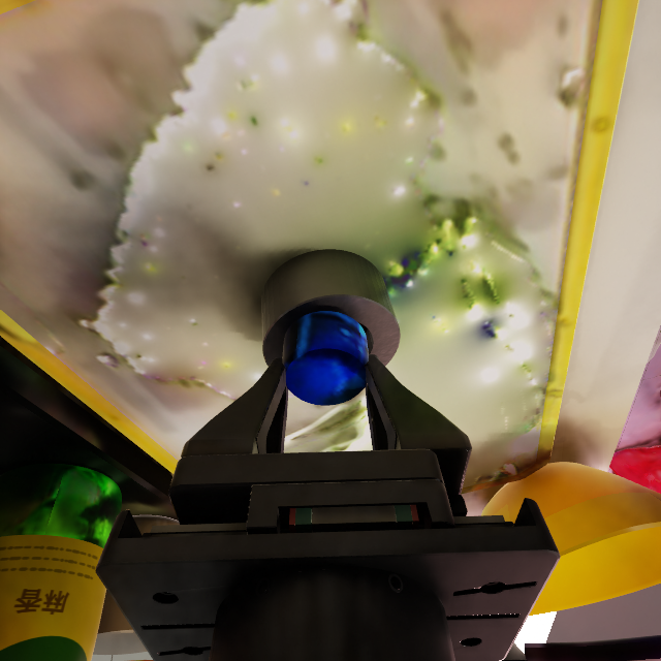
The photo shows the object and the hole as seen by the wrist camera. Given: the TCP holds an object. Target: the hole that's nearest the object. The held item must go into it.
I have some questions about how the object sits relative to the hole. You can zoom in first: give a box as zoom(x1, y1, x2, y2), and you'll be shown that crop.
zoom(230, 220, 440, 430)
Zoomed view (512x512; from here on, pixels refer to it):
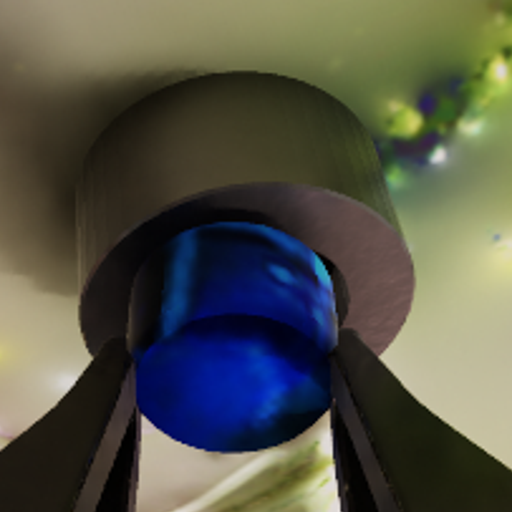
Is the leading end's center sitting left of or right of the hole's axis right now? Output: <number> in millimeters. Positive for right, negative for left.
-2.9
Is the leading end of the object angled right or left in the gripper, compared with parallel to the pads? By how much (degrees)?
0 degrees
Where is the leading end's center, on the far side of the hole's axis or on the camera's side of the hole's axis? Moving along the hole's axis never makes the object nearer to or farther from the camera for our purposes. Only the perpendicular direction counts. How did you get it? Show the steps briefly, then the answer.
Leading end at (232, 302), hole at (249, 312)
Gap along the axis ≈ 5.7 mm
Pushed straight in, it lands at (228, 280)
Its miss has a component of 35.5 px towards the camera
Scale that way ≈ 3.58 px/mm
Offset = 35.5 / 3.58 = 9.9 mm
So: camera's side
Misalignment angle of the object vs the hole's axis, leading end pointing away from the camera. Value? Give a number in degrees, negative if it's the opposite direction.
7
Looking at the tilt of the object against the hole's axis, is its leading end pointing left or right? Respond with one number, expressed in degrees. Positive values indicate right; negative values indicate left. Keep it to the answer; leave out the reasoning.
5
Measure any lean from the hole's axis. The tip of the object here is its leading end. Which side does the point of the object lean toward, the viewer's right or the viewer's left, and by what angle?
The viewer's right, 5°
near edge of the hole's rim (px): (238, 241)
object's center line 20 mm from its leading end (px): (233, 381)
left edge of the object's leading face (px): (132, 313)
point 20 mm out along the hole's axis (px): (264, 394)
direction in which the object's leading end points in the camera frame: [-0.02, -0.64, 0.77]
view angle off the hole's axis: 48 degrees
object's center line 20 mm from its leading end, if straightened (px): (246, 388)
